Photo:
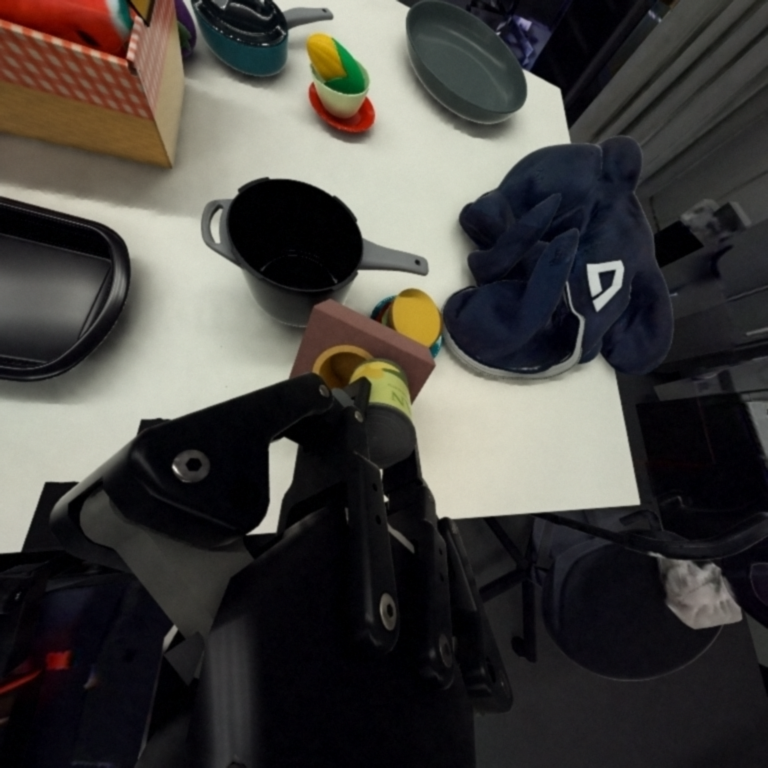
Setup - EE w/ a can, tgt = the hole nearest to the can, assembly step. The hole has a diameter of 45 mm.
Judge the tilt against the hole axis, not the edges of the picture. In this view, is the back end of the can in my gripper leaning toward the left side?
No
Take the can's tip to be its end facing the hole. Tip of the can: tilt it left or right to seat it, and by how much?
Right by 3°
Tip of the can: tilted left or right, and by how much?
Left by 3°
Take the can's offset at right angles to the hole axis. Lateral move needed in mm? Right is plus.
-23 mm
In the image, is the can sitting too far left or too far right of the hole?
Right
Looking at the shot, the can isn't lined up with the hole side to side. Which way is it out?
Right
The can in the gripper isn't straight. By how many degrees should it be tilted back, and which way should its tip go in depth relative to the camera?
2°, tip away from the camera
